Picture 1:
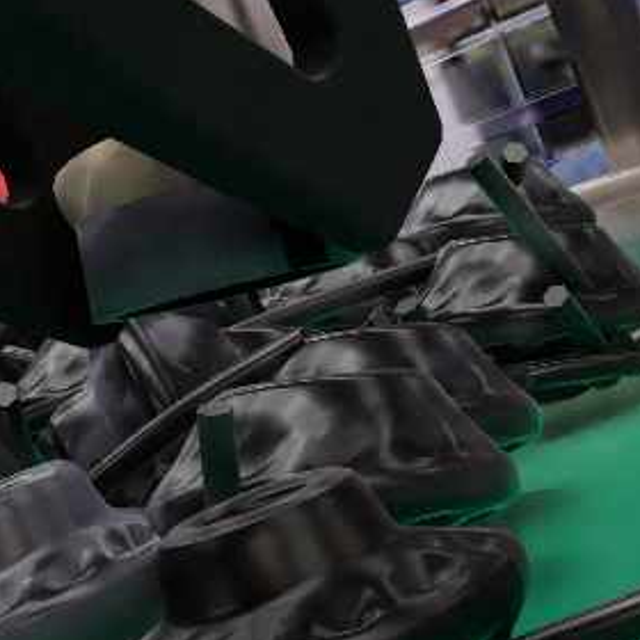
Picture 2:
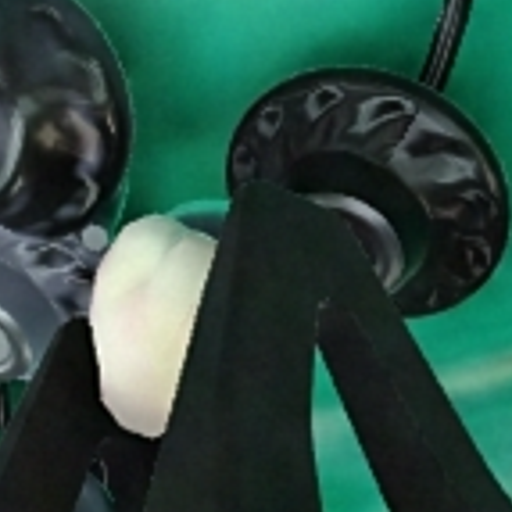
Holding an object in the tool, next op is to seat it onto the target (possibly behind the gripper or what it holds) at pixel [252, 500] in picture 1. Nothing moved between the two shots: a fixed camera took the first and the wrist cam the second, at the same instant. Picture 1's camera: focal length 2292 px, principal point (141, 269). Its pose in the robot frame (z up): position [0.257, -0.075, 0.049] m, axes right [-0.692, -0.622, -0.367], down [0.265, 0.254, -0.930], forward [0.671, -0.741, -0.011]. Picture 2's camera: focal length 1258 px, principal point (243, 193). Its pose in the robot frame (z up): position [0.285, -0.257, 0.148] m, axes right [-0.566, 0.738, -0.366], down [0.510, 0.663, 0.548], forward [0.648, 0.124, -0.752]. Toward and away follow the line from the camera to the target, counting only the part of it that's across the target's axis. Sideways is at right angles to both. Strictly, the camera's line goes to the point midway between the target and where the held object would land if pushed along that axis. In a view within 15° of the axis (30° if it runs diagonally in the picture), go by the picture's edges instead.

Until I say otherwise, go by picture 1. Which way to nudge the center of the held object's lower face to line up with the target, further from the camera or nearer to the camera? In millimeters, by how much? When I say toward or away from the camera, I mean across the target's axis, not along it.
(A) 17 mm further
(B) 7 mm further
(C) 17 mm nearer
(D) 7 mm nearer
D
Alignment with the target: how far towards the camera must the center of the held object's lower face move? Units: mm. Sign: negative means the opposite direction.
7
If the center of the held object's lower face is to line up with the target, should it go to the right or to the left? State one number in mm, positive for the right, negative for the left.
-5
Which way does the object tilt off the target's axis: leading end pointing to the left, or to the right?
left
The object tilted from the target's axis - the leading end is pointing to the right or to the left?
left
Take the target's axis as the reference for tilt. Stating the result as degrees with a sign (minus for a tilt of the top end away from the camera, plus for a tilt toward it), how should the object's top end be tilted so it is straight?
+5°
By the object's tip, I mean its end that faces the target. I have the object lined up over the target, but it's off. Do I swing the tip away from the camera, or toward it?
Away from the camera.
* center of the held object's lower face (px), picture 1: (229, 291)
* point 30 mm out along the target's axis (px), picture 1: (124, 177)
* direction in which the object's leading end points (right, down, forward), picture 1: [0.23, 0.97, -0.06]
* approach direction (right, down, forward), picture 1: [0.37, 0.93, 0.01]
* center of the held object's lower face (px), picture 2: (232, 293)
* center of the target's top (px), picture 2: (335, 252)
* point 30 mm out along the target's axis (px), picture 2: (252, 407)
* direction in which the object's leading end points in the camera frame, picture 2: [0.44, -0.41, 0.80]
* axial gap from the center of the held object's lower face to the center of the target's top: 17 mm
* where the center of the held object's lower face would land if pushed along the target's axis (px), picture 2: (281, 212)
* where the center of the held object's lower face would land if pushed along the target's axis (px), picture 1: (300, 471)
